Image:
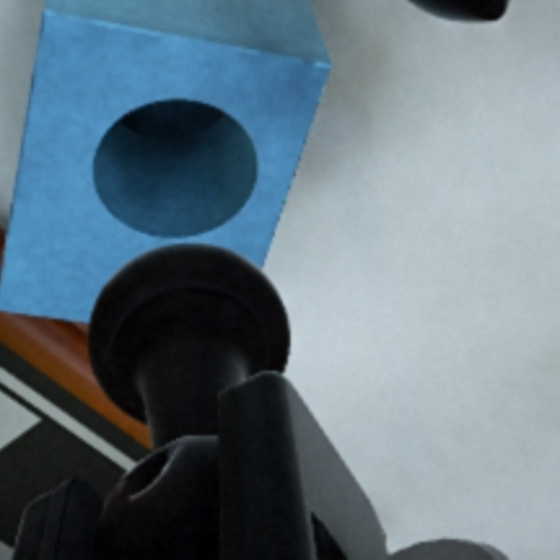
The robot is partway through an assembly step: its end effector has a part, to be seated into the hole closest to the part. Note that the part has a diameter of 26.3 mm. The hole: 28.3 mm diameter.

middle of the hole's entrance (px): [175, 171]
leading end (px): [188, 327]
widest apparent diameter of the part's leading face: 196 px
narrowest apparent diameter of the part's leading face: 170 px
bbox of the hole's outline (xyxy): [92, 99, 257, 238]
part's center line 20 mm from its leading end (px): [195, 418]
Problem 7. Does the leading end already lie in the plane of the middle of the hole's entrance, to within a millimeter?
no
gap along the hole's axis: 0.0445 m
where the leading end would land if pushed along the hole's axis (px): [175, 149]
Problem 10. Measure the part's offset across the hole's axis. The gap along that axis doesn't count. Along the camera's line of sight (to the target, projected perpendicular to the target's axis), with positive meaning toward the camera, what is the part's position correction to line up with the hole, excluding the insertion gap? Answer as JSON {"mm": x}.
{"mm": -4.4}
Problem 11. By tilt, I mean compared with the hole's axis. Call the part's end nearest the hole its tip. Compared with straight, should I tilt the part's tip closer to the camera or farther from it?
Closer to the camera.
